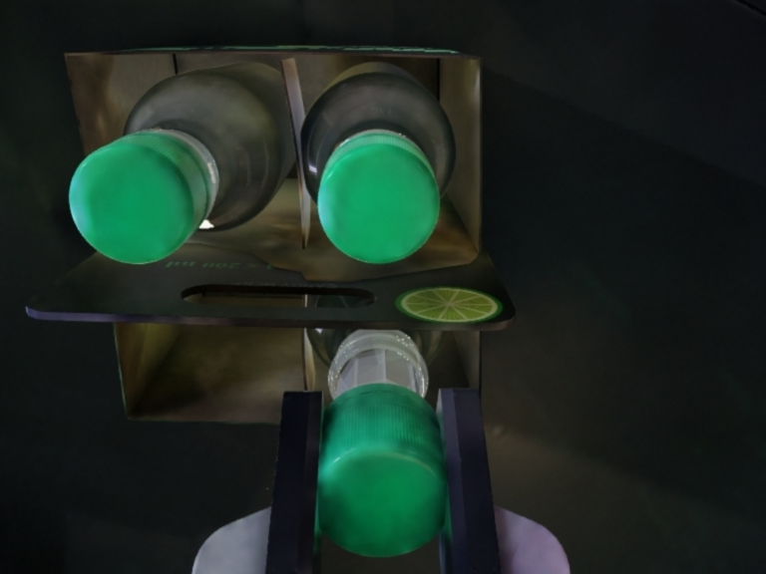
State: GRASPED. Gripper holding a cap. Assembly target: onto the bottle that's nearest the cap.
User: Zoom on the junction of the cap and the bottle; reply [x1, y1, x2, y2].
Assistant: [270, 200, 600, 530]
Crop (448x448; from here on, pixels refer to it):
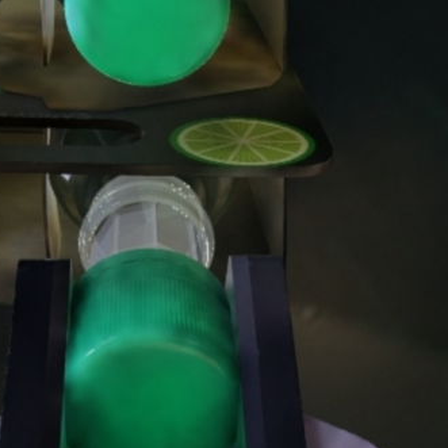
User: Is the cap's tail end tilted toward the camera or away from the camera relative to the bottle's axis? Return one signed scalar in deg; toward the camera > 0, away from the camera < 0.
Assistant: -3.7
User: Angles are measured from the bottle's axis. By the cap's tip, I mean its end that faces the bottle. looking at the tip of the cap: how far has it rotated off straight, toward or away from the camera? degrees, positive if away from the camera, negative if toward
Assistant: -3.7°
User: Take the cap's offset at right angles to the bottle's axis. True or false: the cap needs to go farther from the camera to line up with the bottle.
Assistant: True
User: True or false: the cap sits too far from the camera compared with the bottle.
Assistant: False
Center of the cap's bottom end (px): (147, 320)
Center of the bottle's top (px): (147, 296)
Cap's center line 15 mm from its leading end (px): (150, 385)
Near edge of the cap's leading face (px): (146, 247)
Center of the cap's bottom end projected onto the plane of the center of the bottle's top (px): (146, 256)
